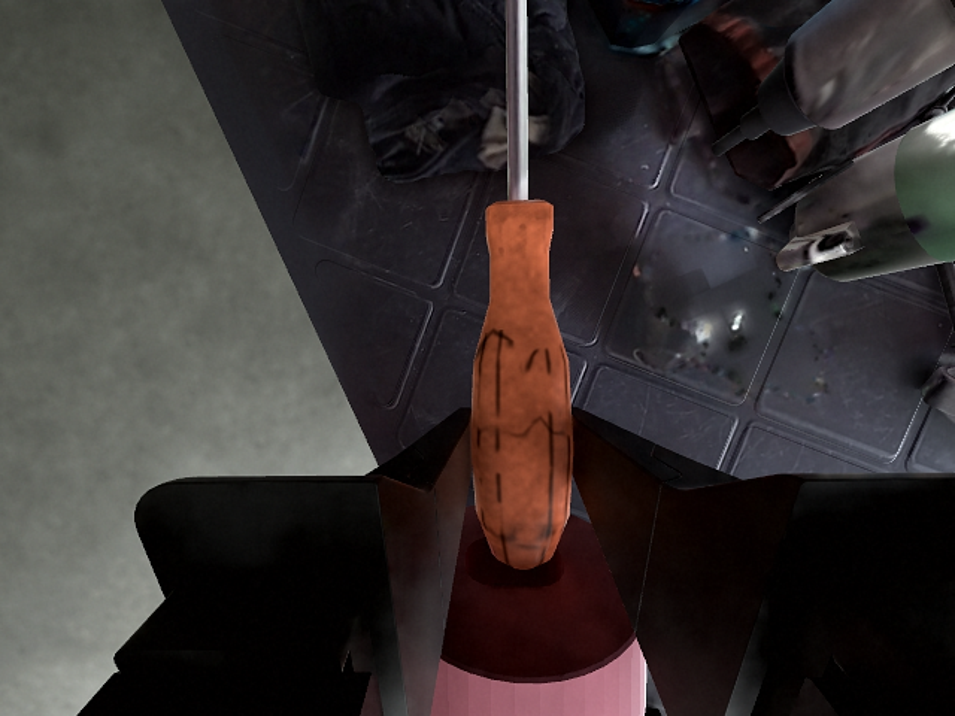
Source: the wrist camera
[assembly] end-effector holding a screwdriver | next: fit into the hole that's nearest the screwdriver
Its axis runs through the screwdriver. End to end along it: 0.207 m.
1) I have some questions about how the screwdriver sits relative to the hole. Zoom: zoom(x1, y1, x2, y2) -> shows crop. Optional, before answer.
zoom(340, 220, 760, 640)
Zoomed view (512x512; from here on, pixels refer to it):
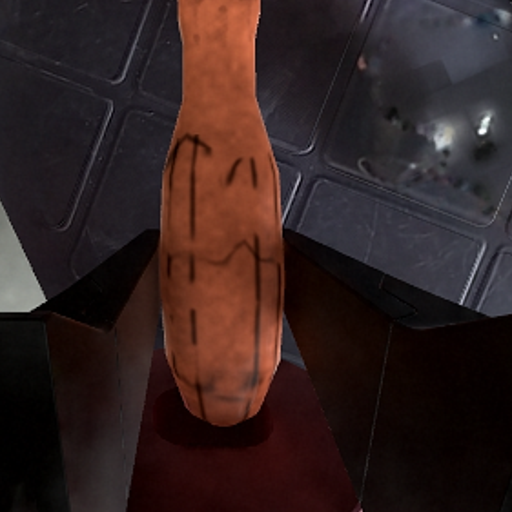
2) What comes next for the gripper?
Swing the screwdriver's rear end 3.8° to the far side, pivoting on its leading end. Move the screwdriver 2.8 mm left. Then slide it straight in.
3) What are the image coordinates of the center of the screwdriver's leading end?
[221, 411]
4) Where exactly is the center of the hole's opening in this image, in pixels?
[211, 413]
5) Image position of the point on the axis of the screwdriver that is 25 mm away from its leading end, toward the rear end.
[221, 323]
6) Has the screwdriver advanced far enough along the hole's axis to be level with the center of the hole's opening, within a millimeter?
yes
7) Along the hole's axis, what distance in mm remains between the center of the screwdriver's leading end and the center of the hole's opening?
1.0 mm
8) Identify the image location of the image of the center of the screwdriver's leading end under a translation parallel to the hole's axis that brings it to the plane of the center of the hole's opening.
[221, 415]
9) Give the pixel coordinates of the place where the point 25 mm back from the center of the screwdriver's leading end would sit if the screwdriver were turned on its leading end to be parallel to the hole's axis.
[221, 320]
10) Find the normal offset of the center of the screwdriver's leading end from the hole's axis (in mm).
2.8
